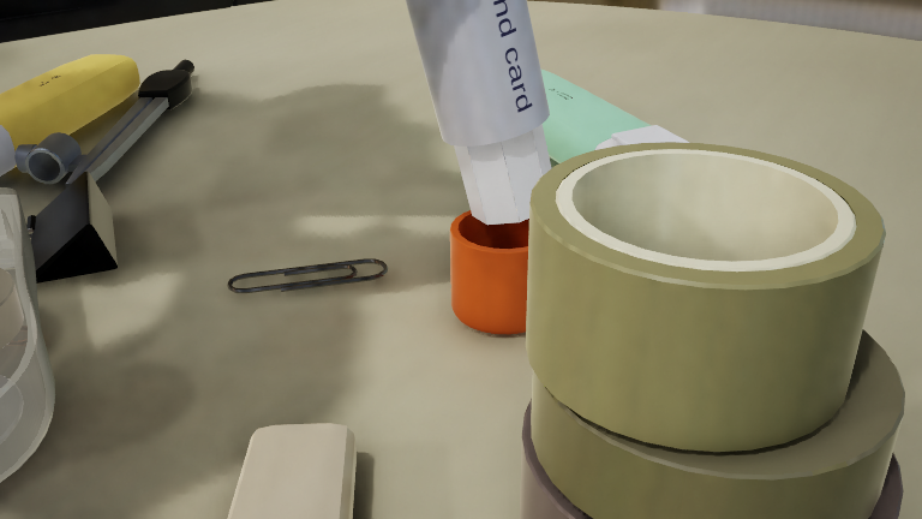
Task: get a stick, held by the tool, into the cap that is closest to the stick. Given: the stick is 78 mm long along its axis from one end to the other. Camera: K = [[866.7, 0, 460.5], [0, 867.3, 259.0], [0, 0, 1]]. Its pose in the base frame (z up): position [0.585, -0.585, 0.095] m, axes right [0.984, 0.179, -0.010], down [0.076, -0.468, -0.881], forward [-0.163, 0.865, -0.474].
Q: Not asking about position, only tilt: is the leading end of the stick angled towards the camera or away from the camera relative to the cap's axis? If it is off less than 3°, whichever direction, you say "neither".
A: neither

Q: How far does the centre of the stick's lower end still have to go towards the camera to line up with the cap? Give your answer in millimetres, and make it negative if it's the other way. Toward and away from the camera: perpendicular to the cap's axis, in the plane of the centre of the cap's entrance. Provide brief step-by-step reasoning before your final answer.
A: Leading end at (514, 205), cap at (504, 227)
Gap along the axis ≈ 5.0 mm
Pushed straight in, it lands at (514, 228)
Its miss has a component of 0.7 px towards the camera
Scale that way ≈ 2.24 px/mm
Offset = 0.7 / 2.24 = 0.3 mm
=> -0.3

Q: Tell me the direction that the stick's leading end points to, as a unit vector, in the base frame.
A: [0.23, 0.01, -0.97]

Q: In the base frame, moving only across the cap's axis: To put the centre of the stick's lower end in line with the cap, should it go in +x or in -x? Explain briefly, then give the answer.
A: Move right ≈ -1.9 mm, along [0.99, 0.12, 0.00]
Move away from the camera ≈ 0.3 mm, along [-0.12, 0.99, 0.00]
x: -1.9 × 0.99 + 0.3 × -0.12 = -1.9 mm
=> -x

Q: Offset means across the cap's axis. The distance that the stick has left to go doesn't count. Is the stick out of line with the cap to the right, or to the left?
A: right

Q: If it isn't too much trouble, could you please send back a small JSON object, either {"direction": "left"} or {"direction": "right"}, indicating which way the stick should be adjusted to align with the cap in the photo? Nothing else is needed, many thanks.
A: {"direction": "left"}

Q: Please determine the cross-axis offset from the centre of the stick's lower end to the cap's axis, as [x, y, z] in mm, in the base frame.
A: [-2.0, 0.1, 0.0]
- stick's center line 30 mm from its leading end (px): (478, 55)
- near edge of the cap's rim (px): (503, 249)
